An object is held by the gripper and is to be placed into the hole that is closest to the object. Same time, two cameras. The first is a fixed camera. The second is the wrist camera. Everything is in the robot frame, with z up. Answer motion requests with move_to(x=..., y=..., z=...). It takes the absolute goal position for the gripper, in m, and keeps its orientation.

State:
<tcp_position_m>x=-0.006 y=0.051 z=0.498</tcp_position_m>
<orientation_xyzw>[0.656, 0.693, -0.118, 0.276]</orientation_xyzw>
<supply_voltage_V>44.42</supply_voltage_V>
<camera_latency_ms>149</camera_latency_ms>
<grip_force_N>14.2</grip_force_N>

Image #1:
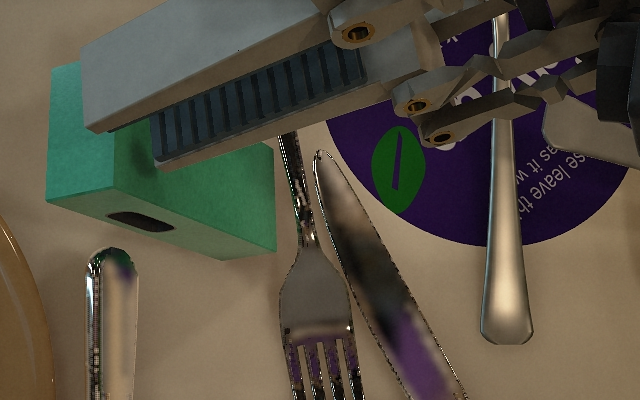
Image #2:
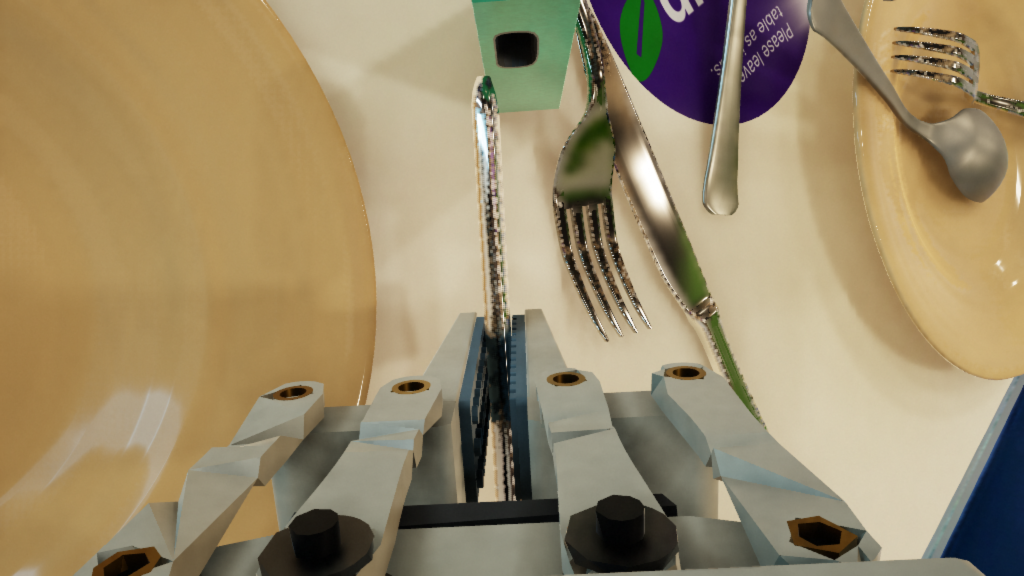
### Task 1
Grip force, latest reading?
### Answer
14.2 N

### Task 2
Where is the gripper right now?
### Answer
x=-0.006 y=0.051 z=0.498

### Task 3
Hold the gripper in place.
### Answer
move_to(x=-0.006, y=0.051, z=0.498)
